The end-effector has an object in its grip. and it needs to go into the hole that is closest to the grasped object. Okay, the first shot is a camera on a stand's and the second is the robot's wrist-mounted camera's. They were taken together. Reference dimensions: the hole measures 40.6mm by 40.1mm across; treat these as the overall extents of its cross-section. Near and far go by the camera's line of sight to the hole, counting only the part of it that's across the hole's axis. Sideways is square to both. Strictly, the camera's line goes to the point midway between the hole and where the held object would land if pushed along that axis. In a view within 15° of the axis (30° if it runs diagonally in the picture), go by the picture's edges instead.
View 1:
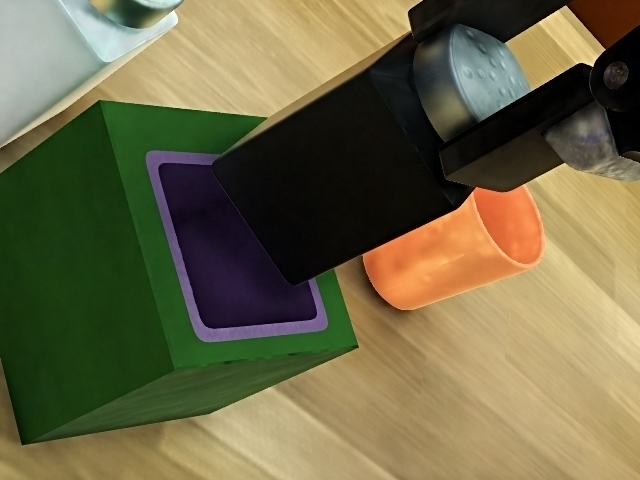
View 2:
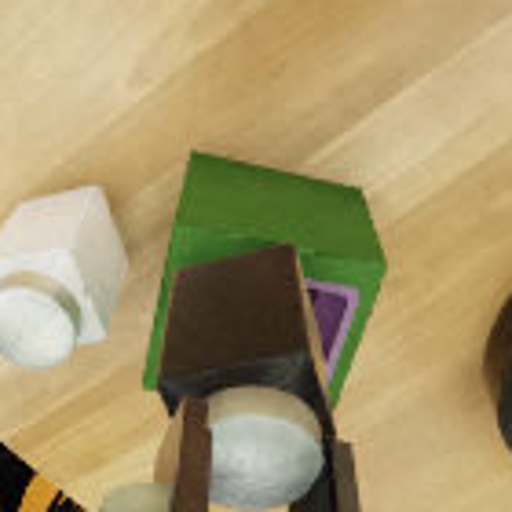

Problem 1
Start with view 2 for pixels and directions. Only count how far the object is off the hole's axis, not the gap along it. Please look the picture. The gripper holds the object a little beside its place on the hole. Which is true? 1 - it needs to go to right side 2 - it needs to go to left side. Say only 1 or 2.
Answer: 1
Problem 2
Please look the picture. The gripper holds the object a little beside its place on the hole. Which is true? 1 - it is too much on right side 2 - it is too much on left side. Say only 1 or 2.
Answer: 2
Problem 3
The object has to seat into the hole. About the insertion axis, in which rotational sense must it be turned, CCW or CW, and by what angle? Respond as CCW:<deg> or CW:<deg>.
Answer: CW:28
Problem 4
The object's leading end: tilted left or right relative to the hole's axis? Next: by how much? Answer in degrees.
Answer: 1° left
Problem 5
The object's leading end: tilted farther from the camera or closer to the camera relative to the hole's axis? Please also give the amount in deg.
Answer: 0°
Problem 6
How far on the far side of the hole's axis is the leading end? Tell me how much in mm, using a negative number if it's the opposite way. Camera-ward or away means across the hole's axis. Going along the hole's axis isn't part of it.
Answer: -15.3
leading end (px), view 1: (281, 199)
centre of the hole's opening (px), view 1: (240, 243)
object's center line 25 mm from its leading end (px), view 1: (356, 158)
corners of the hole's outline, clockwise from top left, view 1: (154, 161), (273, 168), (320, 319), (203, 330)
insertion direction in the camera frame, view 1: [-0.71, 0.38, 0.60]
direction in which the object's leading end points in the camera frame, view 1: [-0.71, 0.36, 0.60]
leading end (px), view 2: (248, 304)
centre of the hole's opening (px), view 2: (268, 337)
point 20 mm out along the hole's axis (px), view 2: (270, 377)
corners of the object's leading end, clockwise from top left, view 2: (170, 267), (293, 239), (321, 338), (206, 363)
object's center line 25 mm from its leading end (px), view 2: (249, 357)
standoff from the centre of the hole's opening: 5.1 mm
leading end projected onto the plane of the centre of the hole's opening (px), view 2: (248, 295)
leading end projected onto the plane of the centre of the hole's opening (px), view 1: (267, 207)
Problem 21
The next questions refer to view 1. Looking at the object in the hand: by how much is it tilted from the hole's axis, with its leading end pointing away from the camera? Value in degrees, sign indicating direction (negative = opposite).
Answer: 0
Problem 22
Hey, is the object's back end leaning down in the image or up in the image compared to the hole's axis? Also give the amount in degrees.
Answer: 1° down
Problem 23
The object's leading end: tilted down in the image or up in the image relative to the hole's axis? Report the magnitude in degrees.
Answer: 1° up
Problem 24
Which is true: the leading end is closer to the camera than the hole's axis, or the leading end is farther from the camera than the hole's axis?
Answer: farther
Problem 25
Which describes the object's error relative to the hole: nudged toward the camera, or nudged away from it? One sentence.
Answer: It's nudged away from the camera.
